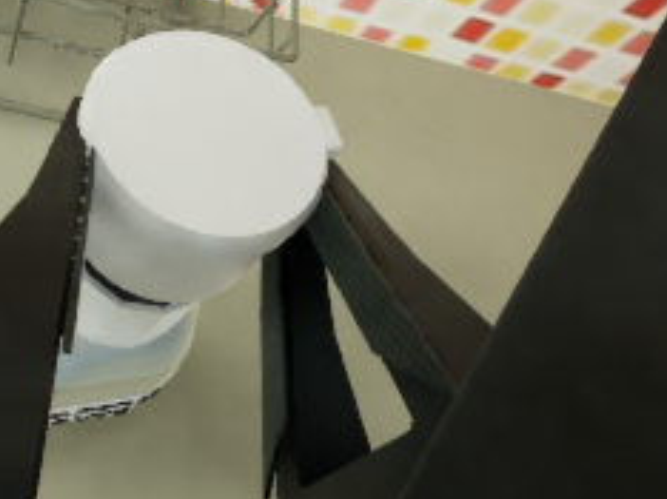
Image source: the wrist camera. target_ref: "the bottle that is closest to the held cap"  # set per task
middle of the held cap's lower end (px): [165, 204]
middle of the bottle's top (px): [147, 229]
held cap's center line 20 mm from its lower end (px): [193, 155]
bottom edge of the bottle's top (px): [147, 313]
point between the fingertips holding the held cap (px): [188, 143]
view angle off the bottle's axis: 29 degrees
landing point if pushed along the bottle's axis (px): [154, 220]

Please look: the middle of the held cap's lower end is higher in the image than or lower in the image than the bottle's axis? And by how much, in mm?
higher, 2.3 mm

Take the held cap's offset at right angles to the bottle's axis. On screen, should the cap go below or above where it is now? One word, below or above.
below

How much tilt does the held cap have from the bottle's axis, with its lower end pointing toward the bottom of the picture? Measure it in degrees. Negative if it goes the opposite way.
1
